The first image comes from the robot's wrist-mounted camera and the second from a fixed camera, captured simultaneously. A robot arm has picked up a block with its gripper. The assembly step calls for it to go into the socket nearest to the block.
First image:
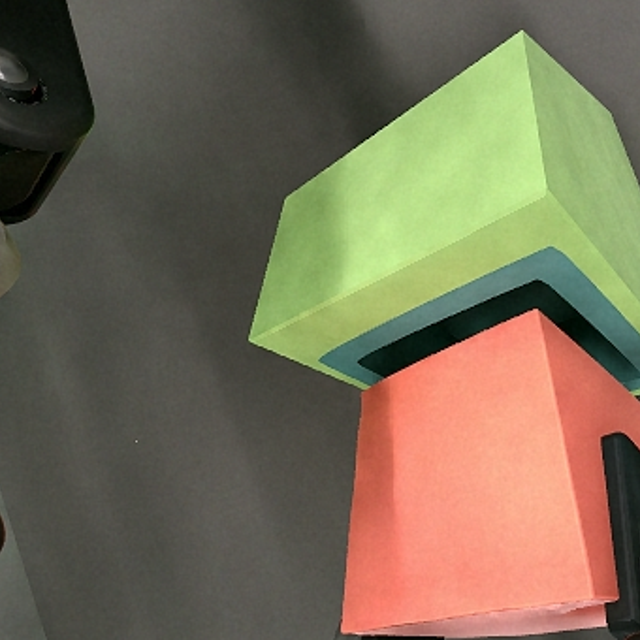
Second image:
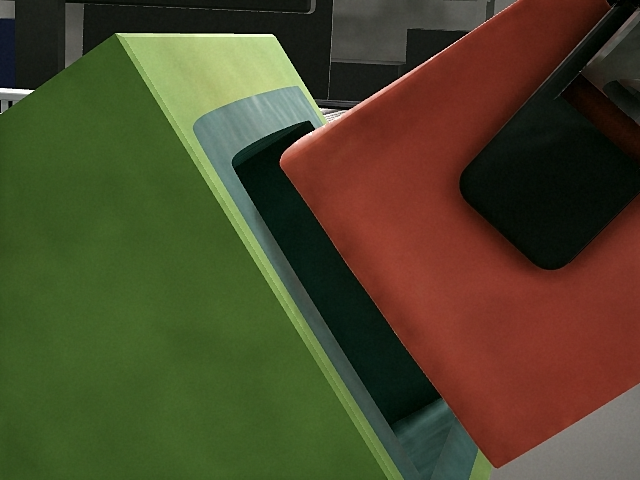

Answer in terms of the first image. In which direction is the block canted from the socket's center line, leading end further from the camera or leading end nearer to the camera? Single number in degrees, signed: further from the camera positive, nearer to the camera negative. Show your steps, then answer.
If it were straight, the block would be seen about 68° from end-on
It's seen about 63° from end-on
Its tail end leans 68 - 63 = 5° nearer to the camera, so its leading end points further from the camera
=> 5
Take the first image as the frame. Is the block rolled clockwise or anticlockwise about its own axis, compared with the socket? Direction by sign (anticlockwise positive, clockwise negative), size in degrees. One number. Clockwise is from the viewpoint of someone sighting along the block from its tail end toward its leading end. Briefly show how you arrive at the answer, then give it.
Across its leading end, its midline runs from [425, 426] to [601, 363]
Matched to the socket, that would run from [424, 425] to [602, 364]
So it's rolled about 1° anticlockwise
=> 1
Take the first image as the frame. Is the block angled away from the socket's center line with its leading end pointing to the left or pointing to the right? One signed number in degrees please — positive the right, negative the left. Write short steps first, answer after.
Leading end at [504, 398]
50 mm back along its center line: [518, 596]
If it were straight, that would be at [517, 597]
The difference has a component of 0.8 px to the right
At about 4.3 px/mm, that's 0.8 / 4.3 = 0.2 mm
Its tail end leans asin(0.2 / 50) = 0° that way
=> 0
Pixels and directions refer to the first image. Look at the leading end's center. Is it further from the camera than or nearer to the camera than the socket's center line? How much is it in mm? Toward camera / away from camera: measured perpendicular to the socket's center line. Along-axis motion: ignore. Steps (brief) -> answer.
The first image: leading end at [504, 398], socket at [502, 368]
The second image: leading end at [402, 277], socket at [361, 279]
Let g be the gap along the axis, d the offset away from the first image's camera, and s the offset to the right in the first image
s ≈ -0.1 mm
In the first image it looks 8.7 mm out along the axis: 0.9 g + 0.43 d = 8.7
In the second image it looks 3.5 mm across the axis (down is positive): 0.89 d + 0.46 s = 3.5
Solving: g = 7.8 mm, d = 4.0 mm
=> Further, 4.0 mm
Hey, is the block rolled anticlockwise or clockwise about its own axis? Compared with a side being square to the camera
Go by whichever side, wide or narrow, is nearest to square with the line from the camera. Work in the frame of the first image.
Anticlockwise
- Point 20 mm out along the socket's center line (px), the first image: [507, 435]
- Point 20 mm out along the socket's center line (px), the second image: [450, 227]
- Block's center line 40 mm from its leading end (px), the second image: [583, 154]
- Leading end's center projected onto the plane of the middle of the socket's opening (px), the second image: [368, 297]
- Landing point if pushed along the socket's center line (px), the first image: [503, 374]
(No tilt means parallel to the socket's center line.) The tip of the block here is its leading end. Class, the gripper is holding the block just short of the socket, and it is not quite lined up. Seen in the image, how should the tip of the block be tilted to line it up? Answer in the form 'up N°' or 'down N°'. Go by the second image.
up 4°
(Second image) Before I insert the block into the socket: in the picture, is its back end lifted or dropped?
Lifted
